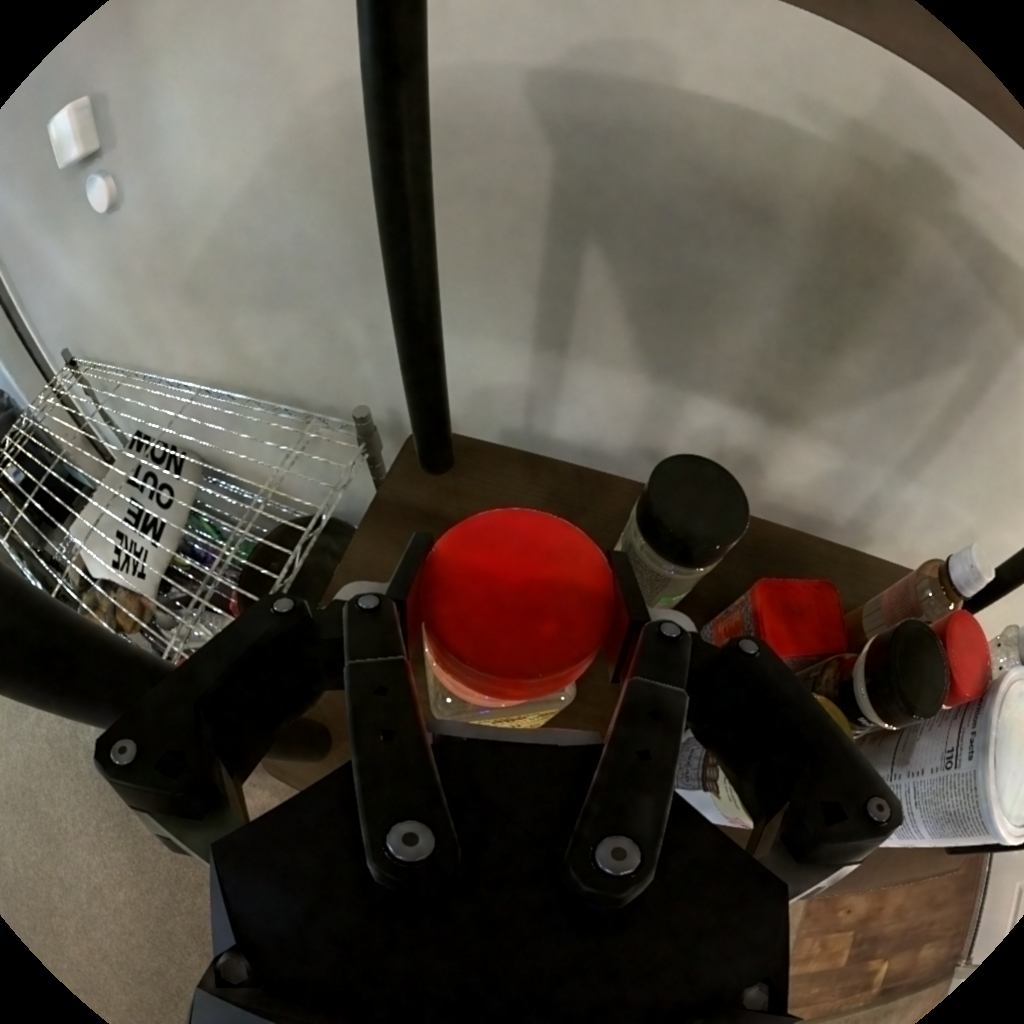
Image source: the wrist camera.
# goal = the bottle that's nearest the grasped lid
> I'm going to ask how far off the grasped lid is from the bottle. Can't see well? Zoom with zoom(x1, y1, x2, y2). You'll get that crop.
zoom(400, 450, 670, 720)
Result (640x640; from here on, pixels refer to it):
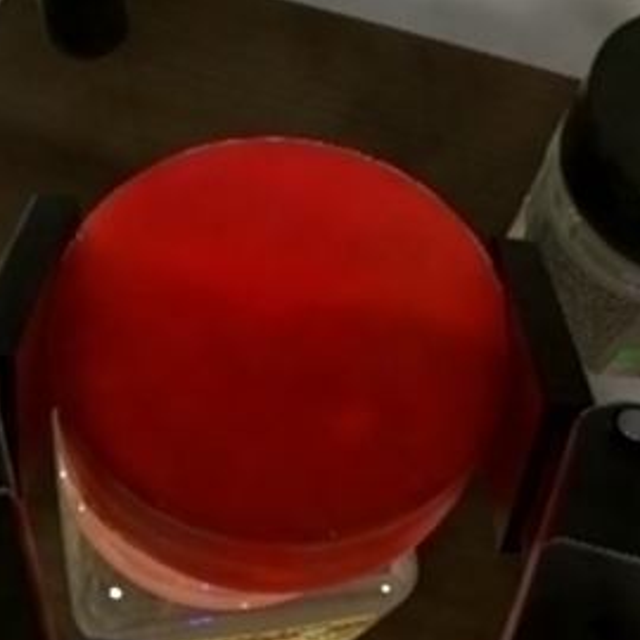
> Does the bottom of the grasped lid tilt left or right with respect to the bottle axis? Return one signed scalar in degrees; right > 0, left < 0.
-1
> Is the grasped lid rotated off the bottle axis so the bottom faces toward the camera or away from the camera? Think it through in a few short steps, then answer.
Bottom at [271, 392]
20 mm back along its center line: [284, 313]
If it were straight, that would be at [279, 334]
The difference has a component of 22.3 px away from the camera
At about 8.08 px/mm, that's 22.3 / 8.08 = 2.8 mm
Its tail end leans asin(2.8 / 20) = 8° that way, so its bottom points toward the camera
=> Toward
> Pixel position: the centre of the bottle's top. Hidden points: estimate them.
[228, 438]
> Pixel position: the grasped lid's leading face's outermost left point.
[61, 368]
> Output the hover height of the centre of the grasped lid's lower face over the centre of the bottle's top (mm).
24.4 mm
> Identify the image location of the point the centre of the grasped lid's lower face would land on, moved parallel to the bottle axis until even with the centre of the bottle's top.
[263, 443]
